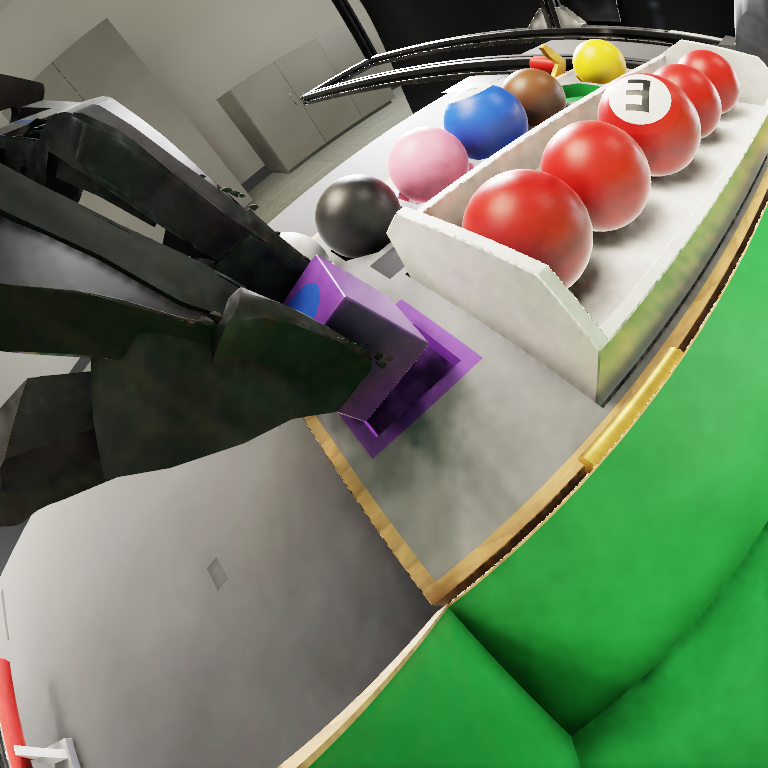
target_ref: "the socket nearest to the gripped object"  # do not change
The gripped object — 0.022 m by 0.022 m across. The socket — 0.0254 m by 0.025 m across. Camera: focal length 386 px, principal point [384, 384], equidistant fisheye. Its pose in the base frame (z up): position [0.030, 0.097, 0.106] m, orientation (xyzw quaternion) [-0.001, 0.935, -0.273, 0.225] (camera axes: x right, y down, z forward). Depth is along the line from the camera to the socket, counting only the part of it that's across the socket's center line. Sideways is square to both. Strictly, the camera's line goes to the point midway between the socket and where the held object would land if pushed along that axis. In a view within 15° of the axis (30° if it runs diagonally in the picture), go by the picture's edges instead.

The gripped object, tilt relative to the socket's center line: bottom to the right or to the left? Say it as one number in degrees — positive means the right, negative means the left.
21

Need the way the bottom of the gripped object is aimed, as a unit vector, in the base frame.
[-0.34, -0.15, -0.93]

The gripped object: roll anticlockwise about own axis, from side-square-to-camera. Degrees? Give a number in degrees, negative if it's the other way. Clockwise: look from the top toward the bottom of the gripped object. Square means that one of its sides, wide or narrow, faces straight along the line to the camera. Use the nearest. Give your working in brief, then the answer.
Across its bottom, its midline runs from [350, 392] to [408, 318]
Square to the camera, that would run from [357, 400] to [399, 312]
So it's rolled about 20° clockwise
Final answer: -20

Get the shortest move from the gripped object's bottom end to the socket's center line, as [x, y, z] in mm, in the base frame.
[0.1, -0.3, 0.0]

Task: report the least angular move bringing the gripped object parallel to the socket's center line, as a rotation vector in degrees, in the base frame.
[9, -20, 0]

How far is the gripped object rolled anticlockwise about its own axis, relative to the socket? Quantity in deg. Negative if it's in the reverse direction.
-7

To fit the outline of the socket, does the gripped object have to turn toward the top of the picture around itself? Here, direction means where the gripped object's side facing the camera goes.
yes

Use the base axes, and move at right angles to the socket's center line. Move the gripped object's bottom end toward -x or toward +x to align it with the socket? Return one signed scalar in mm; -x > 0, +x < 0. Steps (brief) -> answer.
Move to the right ≈ 0.1 mm, along [-0.80, -0.60, 0.00]
Move further from the camera ≈ 0.4 mm, along [0.60, -0.80, 0.00]
x: 0.1 × -0.8 + 0.4 × 0.6 = 0.2 mm
Final answer: -0.2
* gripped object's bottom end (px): [378, 356]
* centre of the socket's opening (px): [388, 368]
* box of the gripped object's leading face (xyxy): [337, 296, 431, 423]
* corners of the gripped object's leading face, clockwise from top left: [389, 296], [431, 344], [366, 423], [337, 365]
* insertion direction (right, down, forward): [0.42, 0.51, 0.75]
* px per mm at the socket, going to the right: 4.2
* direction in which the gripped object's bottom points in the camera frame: [0.71, 0.30, 0.63]
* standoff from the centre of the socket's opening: 5.7 mm
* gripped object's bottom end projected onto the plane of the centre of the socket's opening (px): [388, 369]
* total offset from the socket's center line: 0.4 mm
